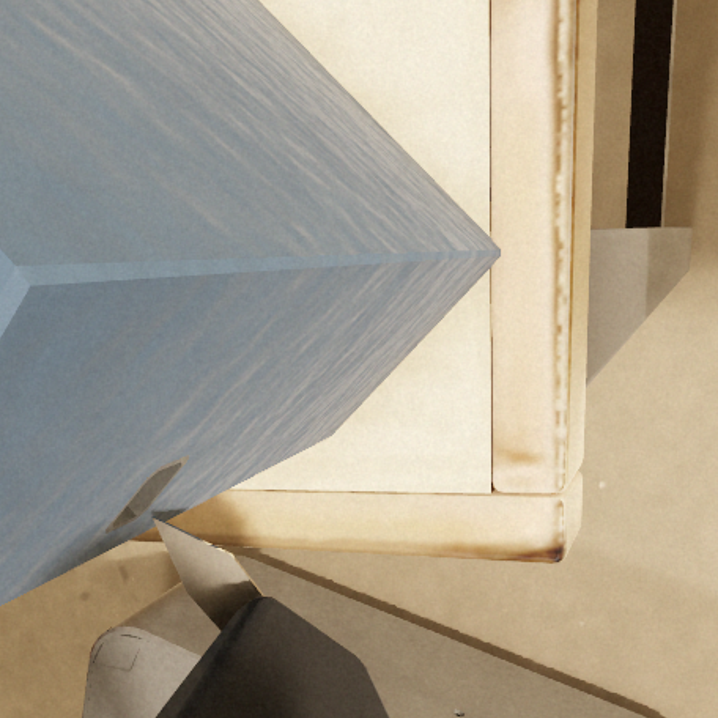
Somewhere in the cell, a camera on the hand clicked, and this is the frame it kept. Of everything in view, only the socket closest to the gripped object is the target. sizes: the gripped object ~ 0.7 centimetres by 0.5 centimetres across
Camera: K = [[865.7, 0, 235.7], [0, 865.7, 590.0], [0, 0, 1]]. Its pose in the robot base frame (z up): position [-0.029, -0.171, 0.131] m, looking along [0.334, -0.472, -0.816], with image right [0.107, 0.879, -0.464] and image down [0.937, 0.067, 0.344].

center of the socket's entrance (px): [147, 494]
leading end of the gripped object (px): [153, 516]
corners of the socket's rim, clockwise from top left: [152, 473], [186, 459], [142, 513], [107, 530]
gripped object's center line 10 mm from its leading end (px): [220, 591]
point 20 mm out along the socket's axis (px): [290, 652]
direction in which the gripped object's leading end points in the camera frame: [-0.66, -0.75, -0.10]
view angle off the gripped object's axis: 88 degrees
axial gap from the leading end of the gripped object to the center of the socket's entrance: 1.0 mm
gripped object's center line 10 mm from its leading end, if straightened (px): [221, 590]
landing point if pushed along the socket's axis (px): [147, 508]

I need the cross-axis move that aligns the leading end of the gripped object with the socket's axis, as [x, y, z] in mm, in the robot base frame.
[-2.3, 2.6, 3.3]

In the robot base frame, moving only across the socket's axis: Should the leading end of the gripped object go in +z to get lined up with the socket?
yes

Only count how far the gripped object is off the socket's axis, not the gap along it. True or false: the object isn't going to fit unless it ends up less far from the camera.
True

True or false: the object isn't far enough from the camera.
False

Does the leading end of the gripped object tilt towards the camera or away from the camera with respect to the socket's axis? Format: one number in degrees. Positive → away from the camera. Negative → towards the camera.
-10

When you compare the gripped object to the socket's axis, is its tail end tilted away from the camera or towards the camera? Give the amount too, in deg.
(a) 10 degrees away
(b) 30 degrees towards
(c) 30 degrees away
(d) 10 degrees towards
a

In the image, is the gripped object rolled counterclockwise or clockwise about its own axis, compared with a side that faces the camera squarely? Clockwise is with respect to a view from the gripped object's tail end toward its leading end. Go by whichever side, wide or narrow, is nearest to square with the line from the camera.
counterclockwise

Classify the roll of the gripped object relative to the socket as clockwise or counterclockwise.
clockwise
